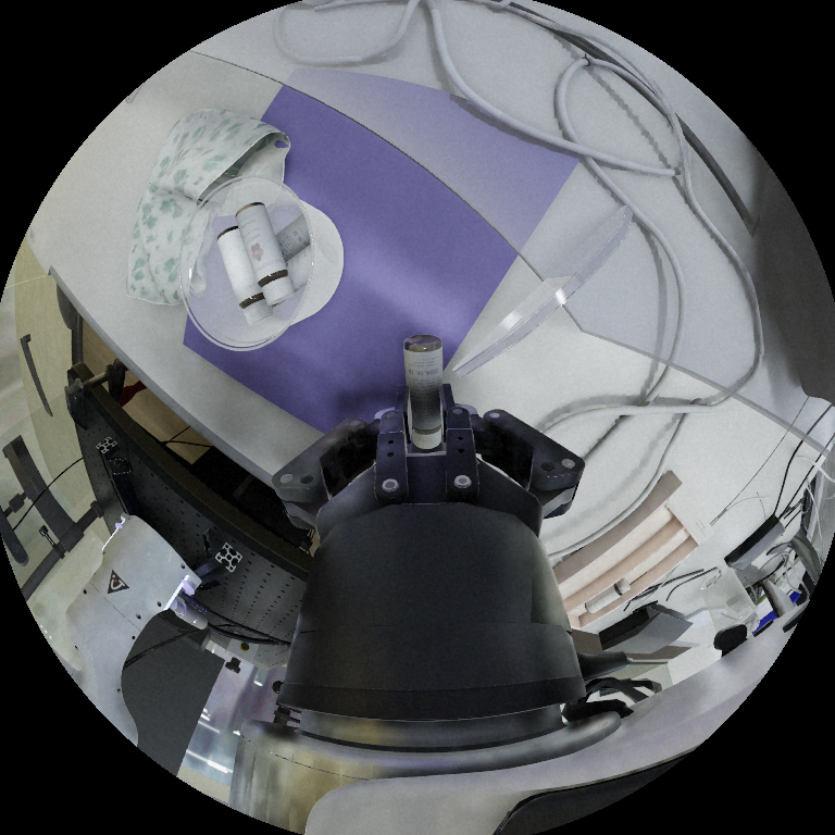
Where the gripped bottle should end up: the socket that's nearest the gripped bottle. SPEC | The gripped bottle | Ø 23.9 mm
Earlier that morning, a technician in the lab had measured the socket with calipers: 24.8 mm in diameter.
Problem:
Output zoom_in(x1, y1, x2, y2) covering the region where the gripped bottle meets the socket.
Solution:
zoom_in(320, 330, 480, 490)
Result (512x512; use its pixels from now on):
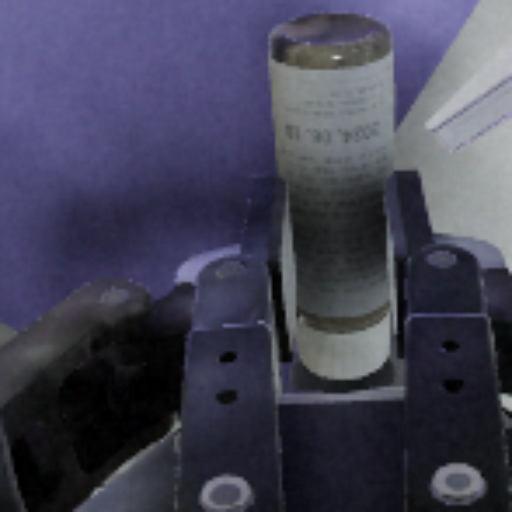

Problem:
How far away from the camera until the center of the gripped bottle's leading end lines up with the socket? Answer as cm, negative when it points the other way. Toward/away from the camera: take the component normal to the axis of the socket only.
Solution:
-0.1

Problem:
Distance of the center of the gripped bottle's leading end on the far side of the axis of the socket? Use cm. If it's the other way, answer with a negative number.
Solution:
0.1

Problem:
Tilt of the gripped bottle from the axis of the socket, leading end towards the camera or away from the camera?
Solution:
Away

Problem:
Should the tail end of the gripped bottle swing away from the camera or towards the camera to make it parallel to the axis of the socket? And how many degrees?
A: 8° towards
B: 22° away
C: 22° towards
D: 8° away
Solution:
D
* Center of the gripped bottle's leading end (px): (344, 352)
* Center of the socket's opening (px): (342, 373)
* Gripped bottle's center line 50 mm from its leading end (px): (335, 158)
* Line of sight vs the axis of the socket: 58°
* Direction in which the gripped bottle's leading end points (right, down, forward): [0.05, 0.83, 0.56]
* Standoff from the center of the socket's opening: 0.5 cm
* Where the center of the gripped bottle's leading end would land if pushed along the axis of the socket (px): (344, 371)
